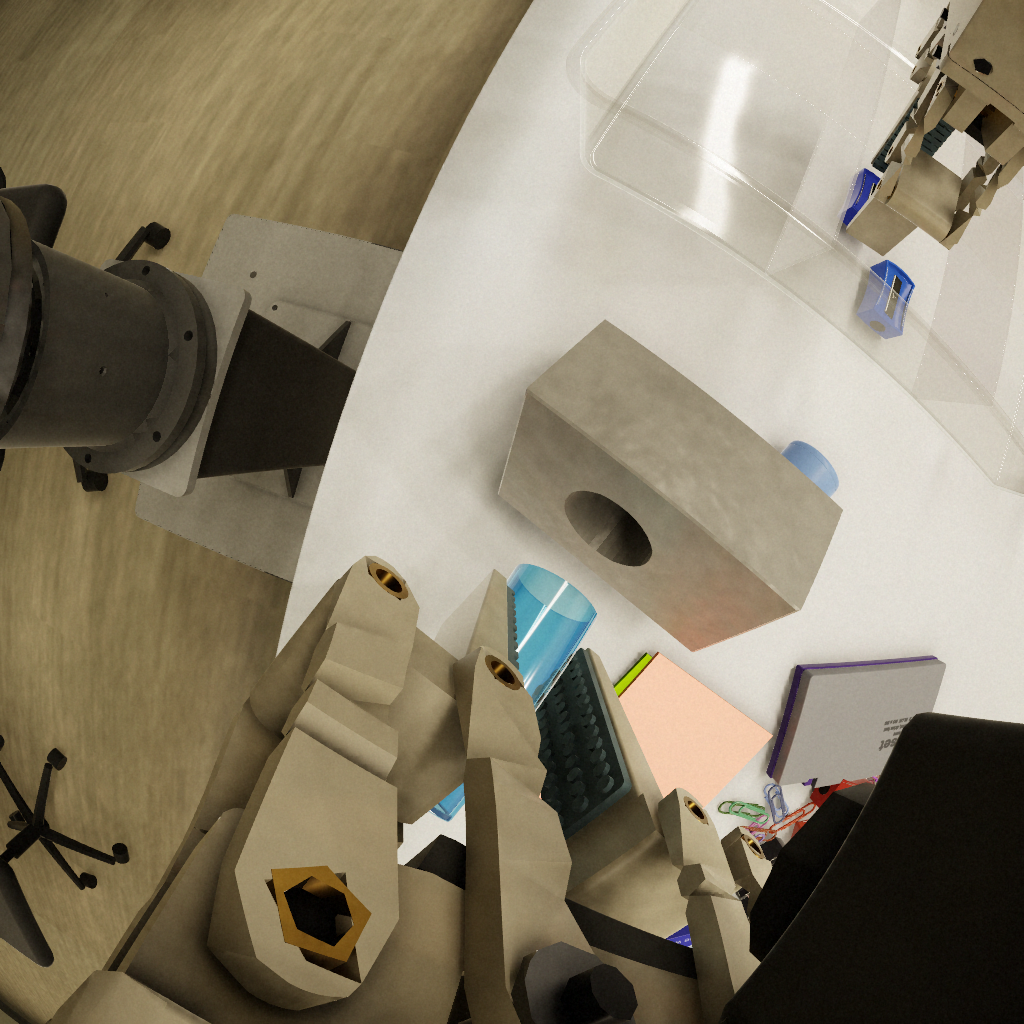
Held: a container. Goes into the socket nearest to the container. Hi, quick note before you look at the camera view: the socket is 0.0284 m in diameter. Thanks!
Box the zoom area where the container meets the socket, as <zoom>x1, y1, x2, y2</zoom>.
<zoom>470, 430, 700, 660</zoom>
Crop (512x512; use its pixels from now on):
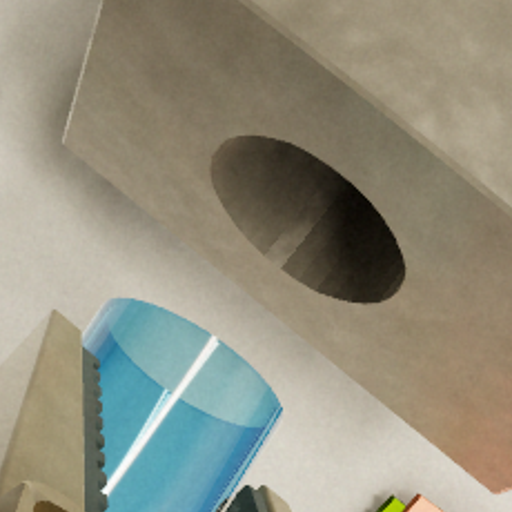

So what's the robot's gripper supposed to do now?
Swing the container's tail end 5° left, pivoting on its leading end. Shift the container 4.0 mm towards the camera. Then slide it straight in.
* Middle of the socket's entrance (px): [304, 223]
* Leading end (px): [189, 367]
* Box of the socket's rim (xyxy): [210, 135, 404, 303]
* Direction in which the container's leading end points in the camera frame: [0.56, -0.72, 0.41]

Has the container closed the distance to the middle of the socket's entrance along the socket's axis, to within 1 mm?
No
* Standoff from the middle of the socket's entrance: 22.6 mm
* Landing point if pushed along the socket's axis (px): [296, 235]
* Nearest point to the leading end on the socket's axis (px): [196, 357]
